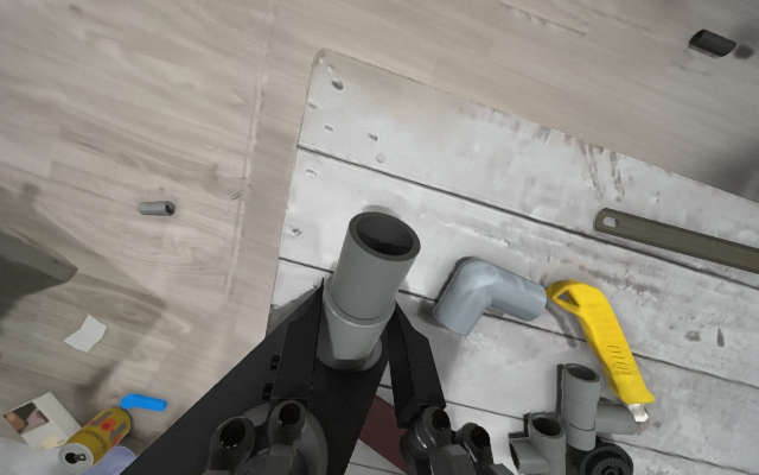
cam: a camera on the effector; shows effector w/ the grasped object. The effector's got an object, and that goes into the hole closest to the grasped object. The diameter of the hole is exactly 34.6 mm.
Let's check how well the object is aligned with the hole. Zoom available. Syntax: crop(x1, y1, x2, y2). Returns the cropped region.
crop(180, 130, 450, 400)
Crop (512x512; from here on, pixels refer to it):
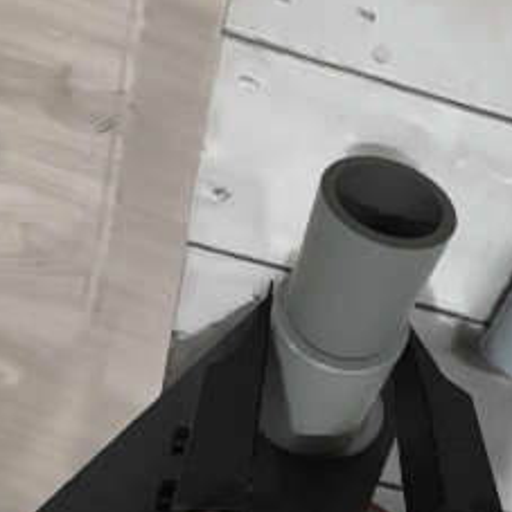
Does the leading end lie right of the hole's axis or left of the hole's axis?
left
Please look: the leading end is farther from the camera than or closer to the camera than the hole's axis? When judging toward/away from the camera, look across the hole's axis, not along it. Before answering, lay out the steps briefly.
Leading end at [308, 395], hole at [319, 397]
Gap along the axis ≈ 5.4 mm
Pushed straight in, it lands at [304, 407]
Its miss has a component of 14.9 px closer to the camera
Scale that way ≈ 2.66 px/mm
Offset = 14.9 / 2.66 = 5.6 mm
Answer: closer
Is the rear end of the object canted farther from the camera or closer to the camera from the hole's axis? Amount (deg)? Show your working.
If it were straight, the object would be seen about 43° from end-on
It's seen about 31° from end-on
Its rear end leans 43 - 31 = 12° closer to the camera, so its leading end points farther from the camera
Answer: closer, 12°
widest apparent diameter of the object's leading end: 116 px
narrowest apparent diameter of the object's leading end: 108 px
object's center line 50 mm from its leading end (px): [354, 285]
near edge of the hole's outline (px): [303, 444]
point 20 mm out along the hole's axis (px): [335, 349]
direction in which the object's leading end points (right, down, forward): [-0.30, 0.74, 0.60]
